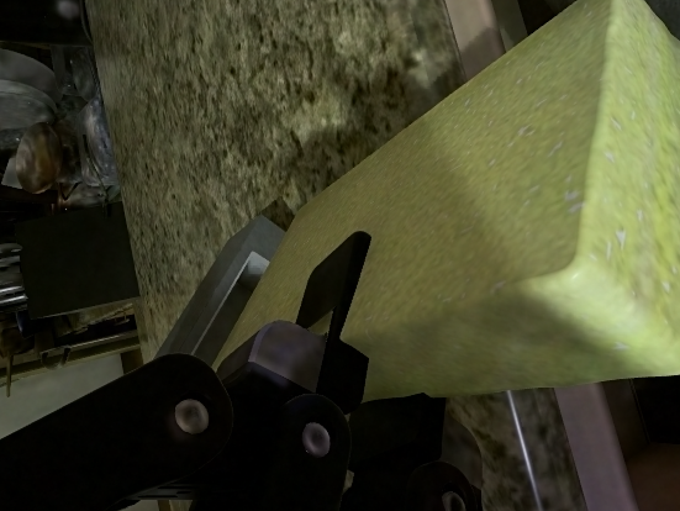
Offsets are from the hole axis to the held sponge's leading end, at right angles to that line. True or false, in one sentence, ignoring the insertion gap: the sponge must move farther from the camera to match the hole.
True, it must move farther from the camera.

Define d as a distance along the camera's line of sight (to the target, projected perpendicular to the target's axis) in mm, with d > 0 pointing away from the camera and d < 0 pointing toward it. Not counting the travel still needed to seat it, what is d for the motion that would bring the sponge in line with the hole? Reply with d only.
32

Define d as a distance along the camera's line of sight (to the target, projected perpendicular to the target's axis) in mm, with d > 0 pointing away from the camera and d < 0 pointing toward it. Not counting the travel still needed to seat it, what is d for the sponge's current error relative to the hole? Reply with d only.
-32
